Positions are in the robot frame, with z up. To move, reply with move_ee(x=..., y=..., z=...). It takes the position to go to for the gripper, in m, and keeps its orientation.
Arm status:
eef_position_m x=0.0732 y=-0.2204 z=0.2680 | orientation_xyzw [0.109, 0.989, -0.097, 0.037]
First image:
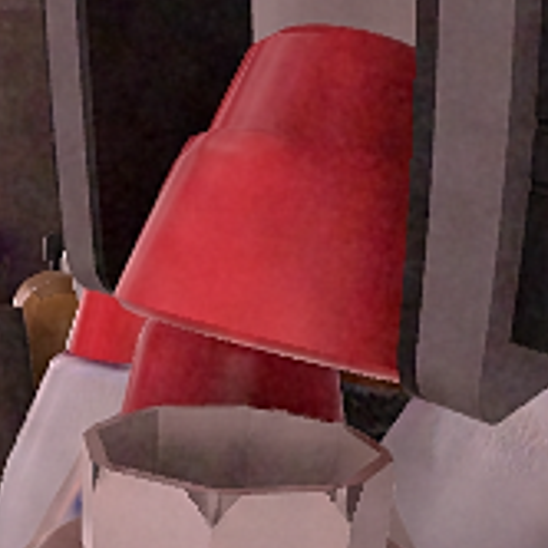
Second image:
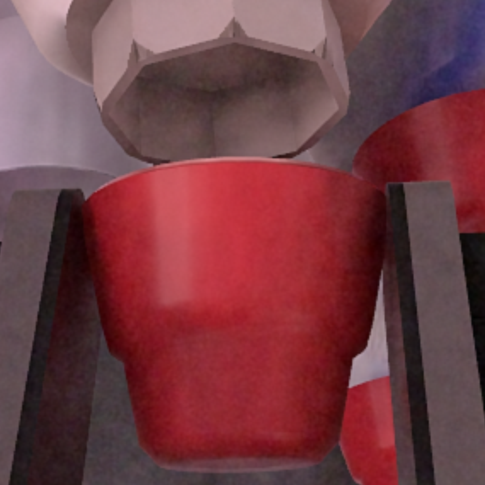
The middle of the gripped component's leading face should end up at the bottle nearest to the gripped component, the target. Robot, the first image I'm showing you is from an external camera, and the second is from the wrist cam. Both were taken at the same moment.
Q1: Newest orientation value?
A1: [0.109, 0.989, -0.097, 0.037]
